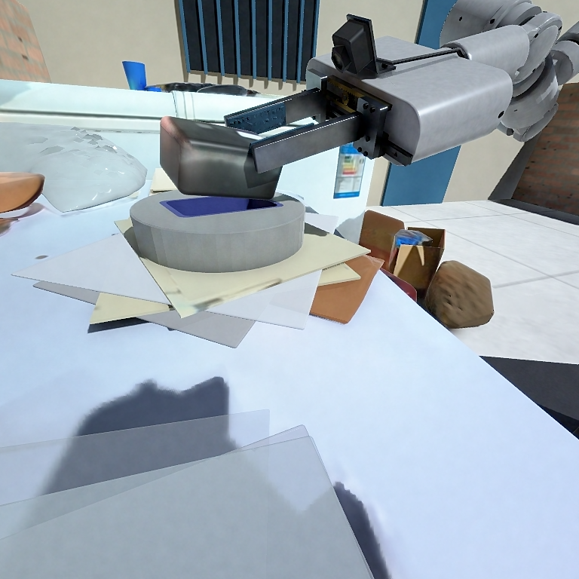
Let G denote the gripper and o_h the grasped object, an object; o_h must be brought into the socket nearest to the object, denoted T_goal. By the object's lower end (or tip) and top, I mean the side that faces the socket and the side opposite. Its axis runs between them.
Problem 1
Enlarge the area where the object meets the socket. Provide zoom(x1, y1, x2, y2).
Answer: zoom(100, 110, 320, 330)
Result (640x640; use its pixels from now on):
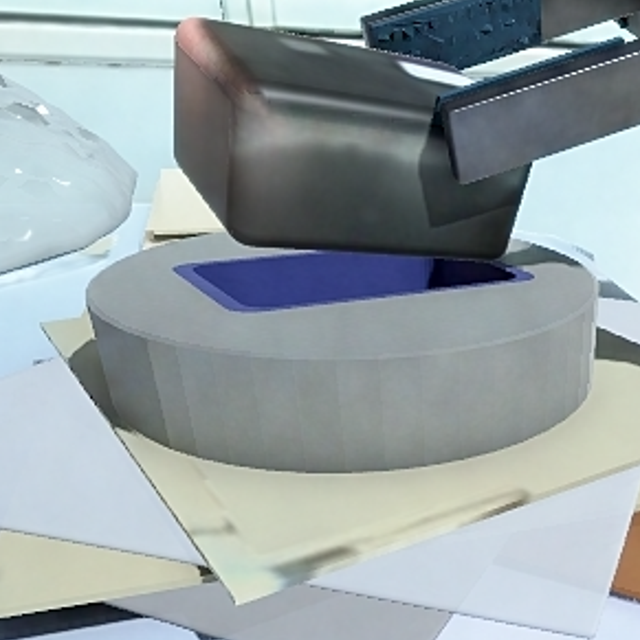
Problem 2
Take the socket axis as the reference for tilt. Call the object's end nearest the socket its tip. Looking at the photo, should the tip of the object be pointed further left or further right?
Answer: It should be pointed further right.
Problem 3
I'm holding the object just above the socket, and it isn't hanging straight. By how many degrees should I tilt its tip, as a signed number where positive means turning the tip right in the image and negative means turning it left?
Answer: 13°
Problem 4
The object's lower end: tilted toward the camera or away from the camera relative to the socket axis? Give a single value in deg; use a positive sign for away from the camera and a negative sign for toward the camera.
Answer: 13
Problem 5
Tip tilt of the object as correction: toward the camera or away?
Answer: As correction, the tip should be tilted 13° toward the camera.
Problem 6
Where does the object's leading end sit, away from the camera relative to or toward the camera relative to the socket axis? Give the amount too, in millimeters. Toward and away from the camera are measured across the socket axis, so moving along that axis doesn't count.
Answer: Unclear from this view: somewhere between 8.0 mm toward and 3.0 mm away. A closer look or another angle would help.
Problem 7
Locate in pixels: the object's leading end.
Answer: [346, 220]
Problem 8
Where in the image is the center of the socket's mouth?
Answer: [357, 272]
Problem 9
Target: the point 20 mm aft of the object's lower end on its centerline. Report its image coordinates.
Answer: [357, 151]
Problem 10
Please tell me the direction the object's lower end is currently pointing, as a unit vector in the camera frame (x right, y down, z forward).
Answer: [-0.31, 0.71, 0.63]
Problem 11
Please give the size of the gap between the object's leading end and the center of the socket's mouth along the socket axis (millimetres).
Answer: 15.5
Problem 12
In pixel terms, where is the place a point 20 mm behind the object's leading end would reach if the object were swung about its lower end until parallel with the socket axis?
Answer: [339, 145]
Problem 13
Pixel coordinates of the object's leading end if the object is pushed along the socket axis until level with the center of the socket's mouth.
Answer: [350, 275]
